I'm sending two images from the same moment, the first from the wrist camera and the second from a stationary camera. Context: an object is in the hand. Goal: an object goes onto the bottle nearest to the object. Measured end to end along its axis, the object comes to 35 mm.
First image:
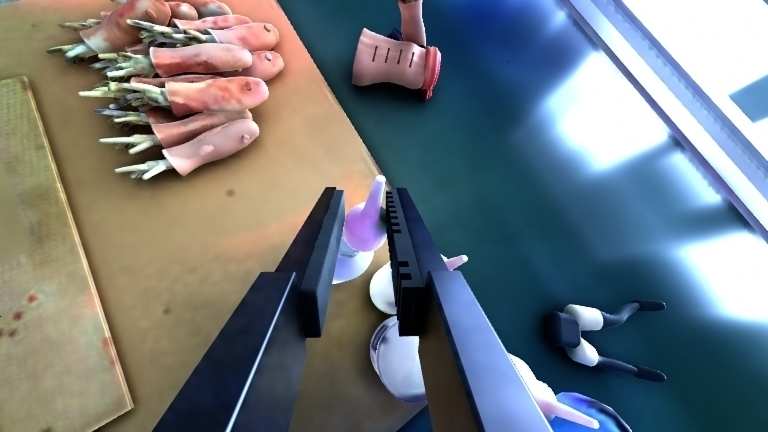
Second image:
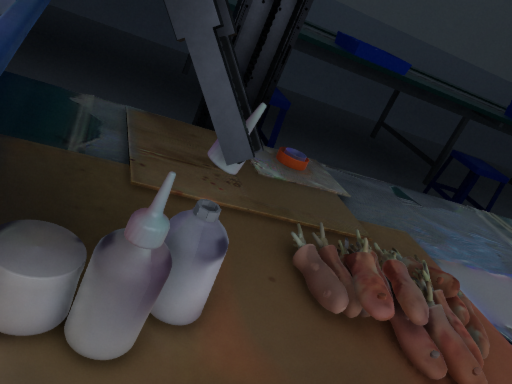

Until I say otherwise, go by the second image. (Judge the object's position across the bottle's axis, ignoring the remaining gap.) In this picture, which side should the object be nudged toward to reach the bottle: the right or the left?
It should be nudged toward the right.
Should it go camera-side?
No.
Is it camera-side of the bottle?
Yes.
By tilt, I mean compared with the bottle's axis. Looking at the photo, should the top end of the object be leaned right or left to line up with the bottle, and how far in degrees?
Left, 13°
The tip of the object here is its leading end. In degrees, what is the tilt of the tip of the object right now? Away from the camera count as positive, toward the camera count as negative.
+2°
